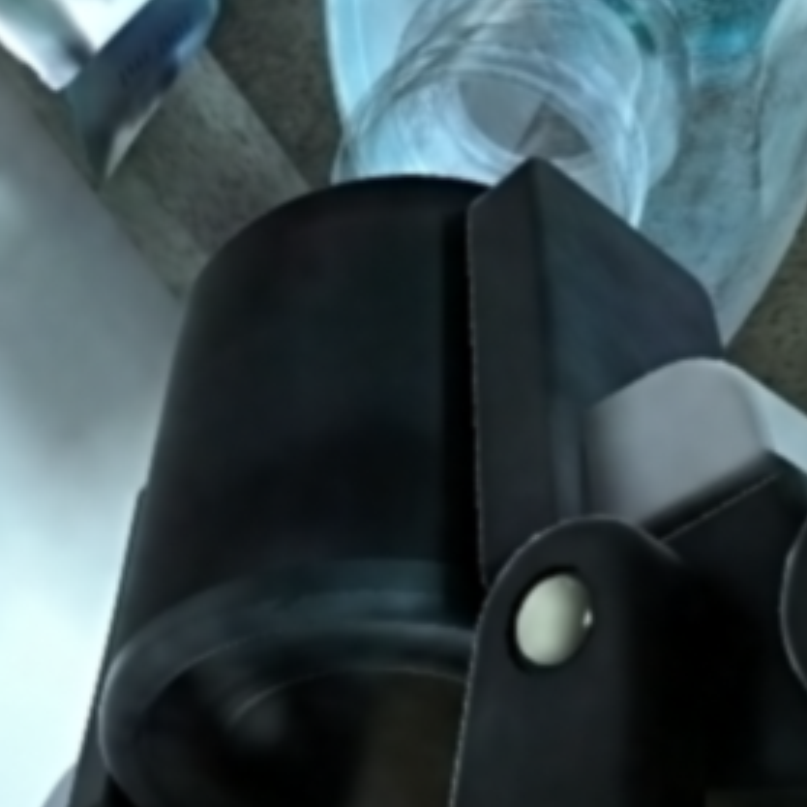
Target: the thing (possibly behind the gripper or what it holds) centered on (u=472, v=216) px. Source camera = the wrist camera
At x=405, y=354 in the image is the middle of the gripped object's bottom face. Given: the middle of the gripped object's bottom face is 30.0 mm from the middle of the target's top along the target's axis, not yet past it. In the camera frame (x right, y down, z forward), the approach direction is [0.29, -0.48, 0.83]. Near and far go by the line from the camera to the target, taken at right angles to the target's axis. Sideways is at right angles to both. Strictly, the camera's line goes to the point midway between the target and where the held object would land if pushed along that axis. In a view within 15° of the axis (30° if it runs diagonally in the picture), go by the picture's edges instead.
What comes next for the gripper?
Tilt the gripped object's back end 17° left and 7° to the near side, pivoting on its leading end. Then push it straight on.
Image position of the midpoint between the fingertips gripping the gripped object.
x=392, y=377
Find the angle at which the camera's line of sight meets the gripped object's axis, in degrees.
44°
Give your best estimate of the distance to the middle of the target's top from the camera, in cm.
14.4 cm
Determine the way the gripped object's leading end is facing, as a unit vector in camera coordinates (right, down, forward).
[0.06, -0.67, 0.74]
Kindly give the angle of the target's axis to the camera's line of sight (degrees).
27°
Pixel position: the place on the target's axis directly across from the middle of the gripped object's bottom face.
x=403, y=345
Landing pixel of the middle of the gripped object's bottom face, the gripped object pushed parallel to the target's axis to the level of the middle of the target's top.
x=473, y=223
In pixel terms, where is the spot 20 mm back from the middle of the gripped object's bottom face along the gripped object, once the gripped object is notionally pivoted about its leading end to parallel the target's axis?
x=340, y=476
